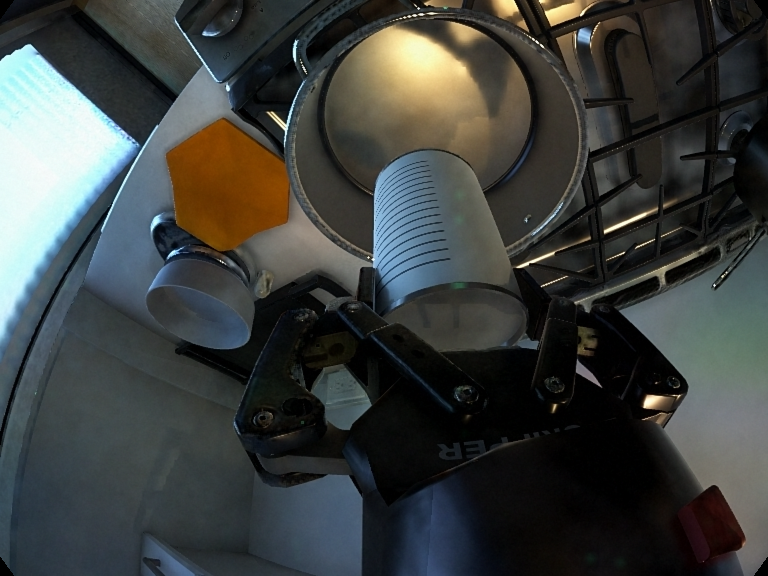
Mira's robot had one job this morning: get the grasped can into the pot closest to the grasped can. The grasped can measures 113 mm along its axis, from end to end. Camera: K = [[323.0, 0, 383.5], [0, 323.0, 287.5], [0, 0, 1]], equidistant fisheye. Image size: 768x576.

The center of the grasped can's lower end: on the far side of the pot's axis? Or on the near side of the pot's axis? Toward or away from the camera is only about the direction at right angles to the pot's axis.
far side

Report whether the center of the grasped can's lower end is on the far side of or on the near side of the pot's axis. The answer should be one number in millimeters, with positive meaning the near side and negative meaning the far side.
-11

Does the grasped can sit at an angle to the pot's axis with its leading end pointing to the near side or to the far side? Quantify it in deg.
far side, 1°

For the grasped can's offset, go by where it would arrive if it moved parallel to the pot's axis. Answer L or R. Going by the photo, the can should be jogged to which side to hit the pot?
R

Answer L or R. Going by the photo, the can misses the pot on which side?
L
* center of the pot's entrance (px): [444, 170]
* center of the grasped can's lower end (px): [427, 194]
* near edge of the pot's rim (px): [408, 19]
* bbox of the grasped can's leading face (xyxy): [373, 147, 479, 234]
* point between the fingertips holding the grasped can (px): [441, 277]
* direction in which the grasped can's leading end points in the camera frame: [-0.01, -0.78, 0.63]
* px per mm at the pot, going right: 1.4
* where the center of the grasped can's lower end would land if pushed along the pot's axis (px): [425, 187]
